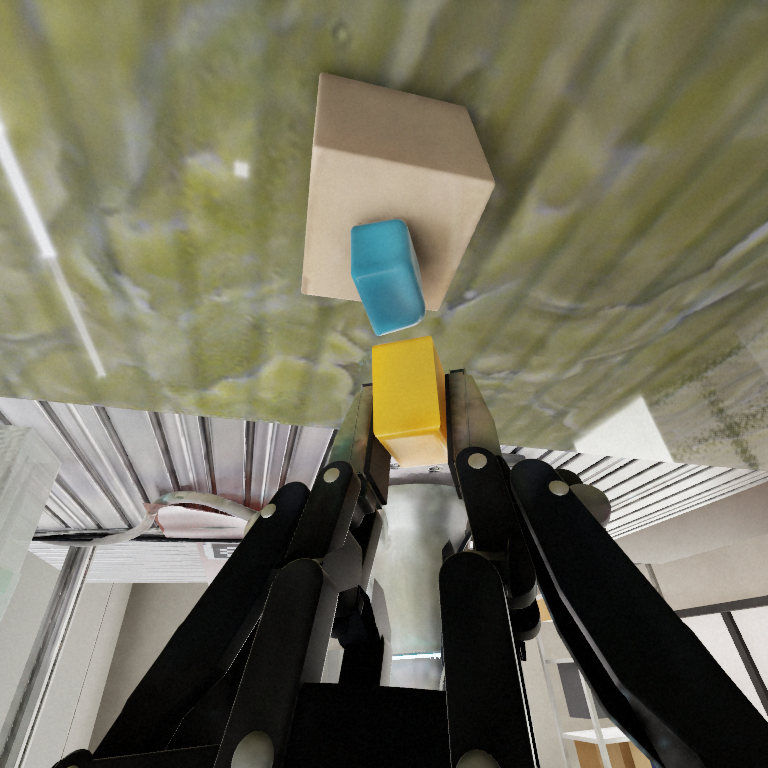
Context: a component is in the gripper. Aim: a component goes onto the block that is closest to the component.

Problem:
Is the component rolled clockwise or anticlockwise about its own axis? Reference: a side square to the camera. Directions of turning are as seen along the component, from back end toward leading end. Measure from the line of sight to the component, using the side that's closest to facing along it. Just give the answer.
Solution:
Anticlockwise

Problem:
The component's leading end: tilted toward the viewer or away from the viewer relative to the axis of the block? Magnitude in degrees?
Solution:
7° toward

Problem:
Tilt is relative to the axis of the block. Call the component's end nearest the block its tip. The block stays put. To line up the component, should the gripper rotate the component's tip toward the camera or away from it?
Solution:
Rotate the tip 7° away from the camera.

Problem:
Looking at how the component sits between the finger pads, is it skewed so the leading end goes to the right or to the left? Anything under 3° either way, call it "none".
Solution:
none

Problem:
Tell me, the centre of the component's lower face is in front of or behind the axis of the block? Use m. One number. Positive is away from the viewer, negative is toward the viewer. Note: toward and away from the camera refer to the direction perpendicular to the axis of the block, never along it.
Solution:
+0.0123

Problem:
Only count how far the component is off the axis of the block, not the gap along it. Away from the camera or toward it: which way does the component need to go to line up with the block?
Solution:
toward

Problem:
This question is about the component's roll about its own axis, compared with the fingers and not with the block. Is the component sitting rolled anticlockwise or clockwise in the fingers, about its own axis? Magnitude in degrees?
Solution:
0°

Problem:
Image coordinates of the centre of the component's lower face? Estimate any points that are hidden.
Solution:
(411, 363)

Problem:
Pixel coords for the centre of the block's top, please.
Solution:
(392, 305)

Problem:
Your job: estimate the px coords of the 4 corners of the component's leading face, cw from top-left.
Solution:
(369, 343), (430, 332), (447, 380), (397, 388)

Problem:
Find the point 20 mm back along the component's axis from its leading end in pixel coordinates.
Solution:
(415, 418)

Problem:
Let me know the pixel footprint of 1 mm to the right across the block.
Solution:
2.9

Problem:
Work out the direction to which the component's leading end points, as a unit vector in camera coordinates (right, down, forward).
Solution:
[-0.03, -0.89, 0.46]

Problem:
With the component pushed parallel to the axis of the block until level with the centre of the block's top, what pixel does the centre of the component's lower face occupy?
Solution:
(407, 328)
